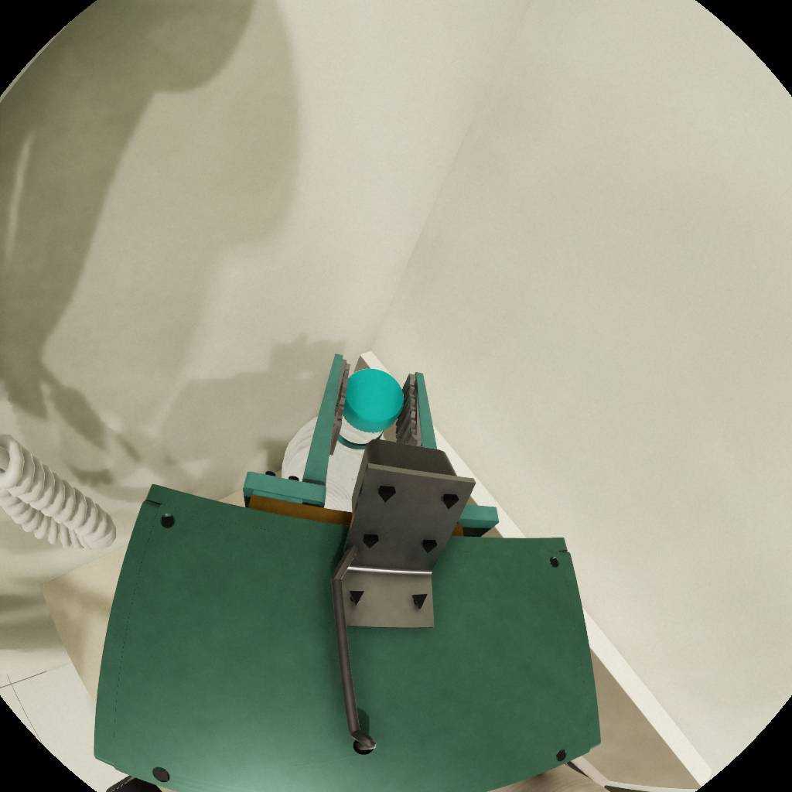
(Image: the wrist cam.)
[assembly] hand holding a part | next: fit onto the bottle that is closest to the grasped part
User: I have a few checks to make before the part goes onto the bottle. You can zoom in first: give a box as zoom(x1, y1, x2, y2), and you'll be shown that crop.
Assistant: zoom(330, 360, 430, 460)
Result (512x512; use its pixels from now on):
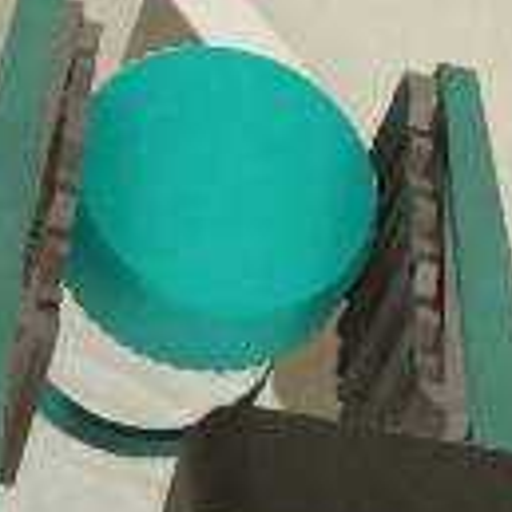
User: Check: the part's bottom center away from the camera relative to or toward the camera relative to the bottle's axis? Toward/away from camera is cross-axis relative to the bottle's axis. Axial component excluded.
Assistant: away
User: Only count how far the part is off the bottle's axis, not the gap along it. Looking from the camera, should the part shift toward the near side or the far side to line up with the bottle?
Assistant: Near side
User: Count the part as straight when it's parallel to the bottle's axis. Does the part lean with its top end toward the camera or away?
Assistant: toward
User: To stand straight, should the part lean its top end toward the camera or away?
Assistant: away
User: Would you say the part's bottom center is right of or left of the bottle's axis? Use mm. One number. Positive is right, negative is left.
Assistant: +2
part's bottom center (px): (200,229)
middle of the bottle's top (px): (169,259)
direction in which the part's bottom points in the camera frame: [-0.29, 0.48, 0.83]
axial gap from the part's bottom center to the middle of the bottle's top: 4 mm
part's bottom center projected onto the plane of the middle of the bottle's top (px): (191,248)
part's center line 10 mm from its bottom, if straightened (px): (228,171)
